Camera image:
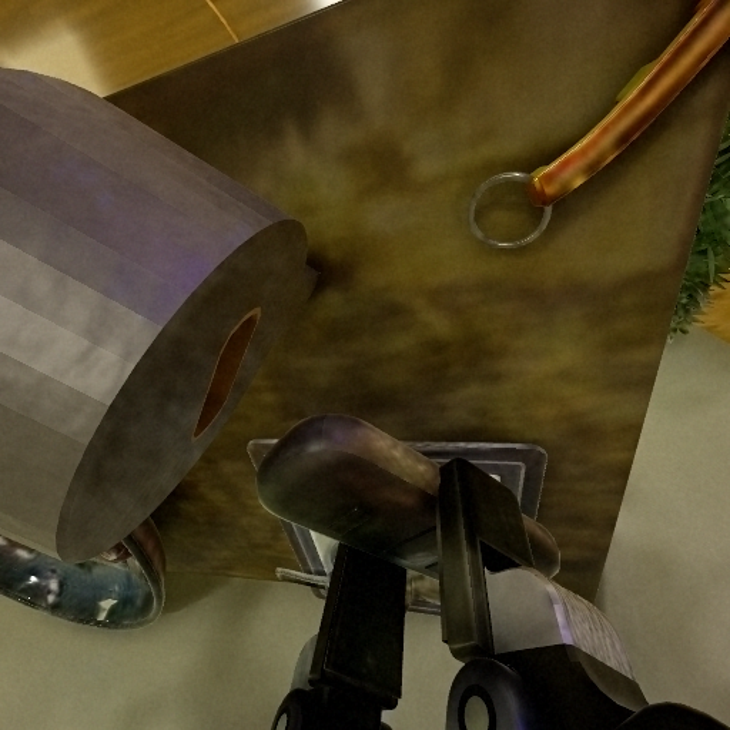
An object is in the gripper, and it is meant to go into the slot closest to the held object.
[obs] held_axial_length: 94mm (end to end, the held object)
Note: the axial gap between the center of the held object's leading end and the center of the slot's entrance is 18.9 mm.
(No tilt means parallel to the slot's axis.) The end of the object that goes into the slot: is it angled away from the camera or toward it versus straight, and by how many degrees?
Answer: Toward the camera, 14°
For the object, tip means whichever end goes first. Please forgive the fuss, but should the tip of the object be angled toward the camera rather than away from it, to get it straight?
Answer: No
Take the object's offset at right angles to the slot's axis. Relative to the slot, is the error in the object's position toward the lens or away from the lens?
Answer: Toward the lens
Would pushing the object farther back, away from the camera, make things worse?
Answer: No
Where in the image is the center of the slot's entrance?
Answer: (224, 379)
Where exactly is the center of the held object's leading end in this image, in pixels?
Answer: (273, 450)
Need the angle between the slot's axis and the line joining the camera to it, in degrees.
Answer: 78 degrees
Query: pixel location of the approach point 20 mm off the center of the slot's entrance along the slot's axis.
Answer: (296, 418)
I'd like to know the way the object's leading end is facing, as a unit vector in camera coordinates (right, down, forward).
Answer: [-0.78, -0.52, -0.35]
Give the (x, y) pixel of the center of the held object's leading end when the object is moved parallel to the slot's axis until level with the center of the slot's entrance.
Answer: (195, 409)
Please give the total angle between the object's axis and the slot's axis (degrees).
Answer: 14 degrees
